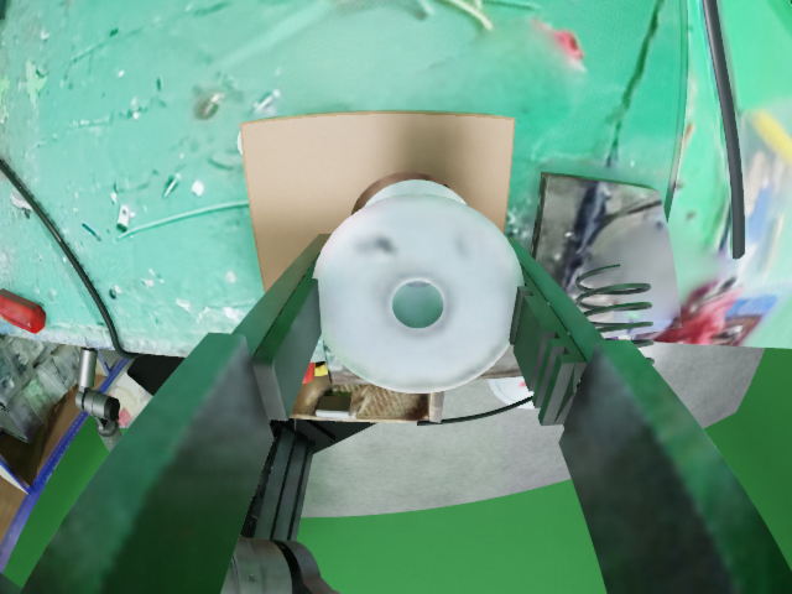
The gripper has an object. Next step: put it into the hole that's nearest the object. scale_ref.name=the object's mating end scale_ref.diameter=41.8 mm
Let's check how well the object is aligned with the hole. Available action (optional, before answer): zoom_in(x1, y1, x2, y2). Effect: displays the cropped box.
zoom_in(250, 0, 620, 370)
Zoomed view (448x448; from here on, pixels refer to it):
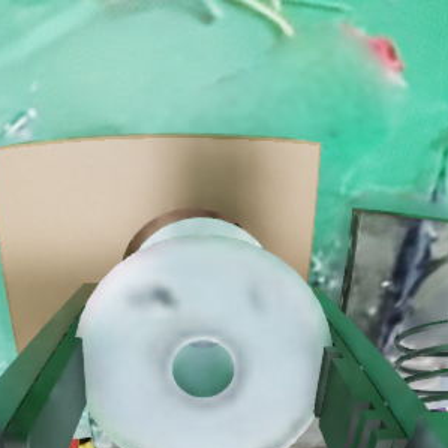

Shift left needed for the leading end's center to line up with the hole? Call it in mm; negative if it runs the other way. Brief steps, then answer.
Leading end at (201, 293), hole at (192, 278)
Gap along the axis ≈ 12.4 mm
Pushed straight in, it lands at (200, 278)
Its miss has a component of 8.0 px right
Scale that way ≈ 3.34 px/mm
Offset = 8.0 / 3.34 = 2.4 mm
Final answer: 2.4

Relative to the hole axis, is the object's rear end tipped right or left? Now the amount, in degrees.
Left, 1 deg

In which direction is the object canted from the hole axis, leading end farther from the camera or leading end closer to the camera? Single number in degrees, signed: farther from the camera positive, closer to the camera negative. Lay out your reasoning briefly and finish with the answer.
Leading end at (201, 293)
50 mm back along its center line: (206, 353)
If it were straight, that would be at (211, 403)
The difference has a component of 47.6 px closer to the camera
At about 4.93 px/mm, that's 47.6 / 4.93 = 9.7 mm
Its rear end leans asin(9.7 / 50) = 11° that way, so its leading end points farther from the camera
Final answer: 11
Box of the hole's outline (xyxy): [120, 208, 263, 342]
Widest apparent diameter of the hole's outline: 143 px
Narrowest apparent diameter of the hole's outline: 133 px
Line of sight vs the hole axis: 20 deg
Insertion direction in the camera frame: [0.01, -0.51, 0.86]
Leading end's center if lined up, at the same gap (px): (192, 294)
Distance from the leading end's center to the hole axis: 2.4 mm
